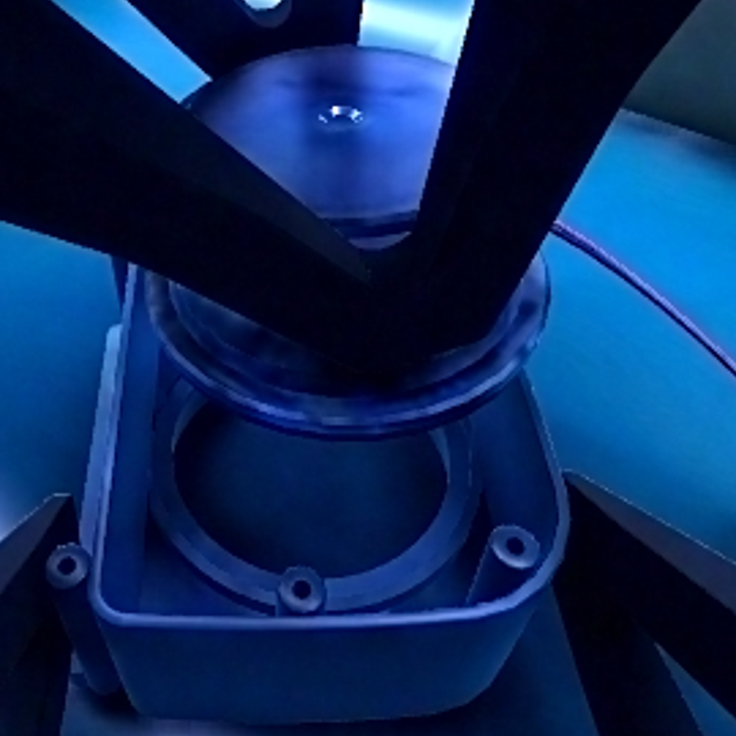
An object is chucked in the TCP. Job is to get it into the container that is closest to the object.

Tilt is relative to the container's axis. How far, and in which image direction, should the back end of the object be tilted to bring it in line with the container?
3° to the right
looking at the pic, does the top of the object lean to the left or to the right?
left
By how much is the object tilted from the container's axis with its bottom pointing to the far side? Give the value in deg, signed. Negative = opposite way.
-1
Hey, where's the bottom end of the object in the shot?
(339, 281)
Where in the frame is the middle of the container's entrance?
(315, 350)
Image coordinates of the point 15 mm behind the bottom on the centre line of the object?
(340, 193)
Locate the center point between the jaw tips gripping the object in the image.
(352, 203)
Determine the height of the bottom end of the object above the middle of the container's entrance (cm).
1.44
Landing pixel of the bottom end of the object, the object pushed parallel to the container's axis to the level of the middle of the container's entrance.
(335, 350)
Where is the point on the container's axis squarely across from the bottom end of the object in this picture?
(318, 282)
